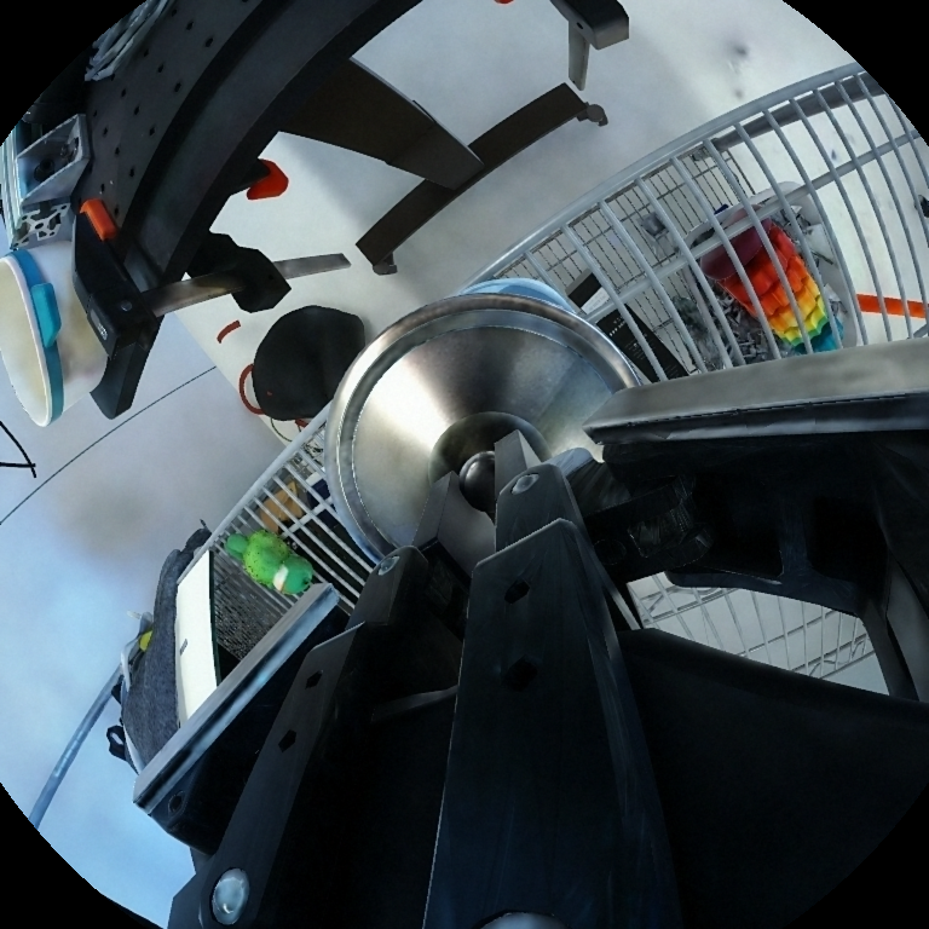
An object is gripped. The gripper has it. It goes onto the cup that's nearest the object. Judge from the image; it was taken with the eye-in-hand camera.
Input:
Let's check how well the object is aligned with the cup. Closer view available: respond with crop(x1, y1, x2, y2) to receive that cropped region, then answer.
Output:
crop(240, 220, 680, 660)
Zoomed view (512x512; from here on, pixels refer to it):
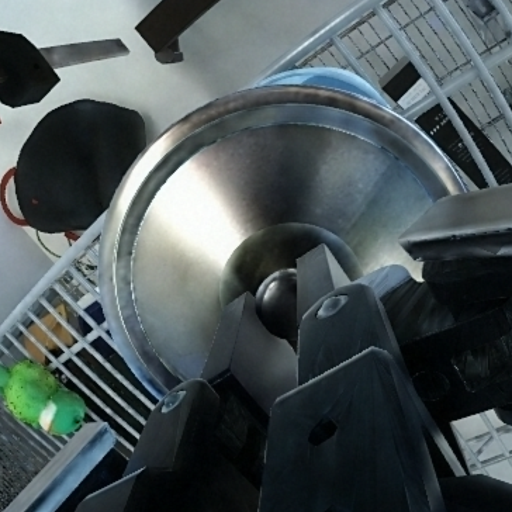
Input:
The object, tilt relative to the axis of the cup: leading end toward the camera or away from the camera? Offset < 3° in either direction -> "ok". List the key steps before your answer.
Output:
Leading end at (292, 288)
10 mm back along its center line: (293, 304)
If it were straight, that would be at (285, 311)
The difference has a component of 8.6 px toward the camera
At about 3.47 px/mm, that's 8.6 / 3.47 = 2.5 mm
Its tail end leans asin(2.5 / 10) = 14° that way, so its leading end points away from the camera
Answer: away
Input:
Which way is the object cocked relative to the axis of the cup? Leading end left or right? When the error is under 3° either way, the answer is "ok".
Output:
left
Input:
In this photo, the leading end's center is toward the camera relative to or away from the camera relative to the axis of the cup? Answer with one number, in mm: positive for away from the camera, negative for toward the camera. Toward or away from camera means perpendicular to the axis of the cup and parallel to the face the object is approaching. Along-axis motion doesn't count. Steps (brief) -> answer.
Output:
Leading end at (292, 288), cup at (311, 168)
Gap along the axis ≈ 13.3 mm
Pushed straight on, it lands at (300, 261)
Its miss has a component of 92.1 px away from the camera
Scale that way ≈ 3.47 px/mm
Offset = 92.1 / 3.47 = 26.5 mm
Answer: 26.5
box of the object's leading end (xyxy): [126, 114, 455, 422]
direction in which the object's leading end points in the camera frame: [0.04, -0.35, 0.93]
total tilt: 16°
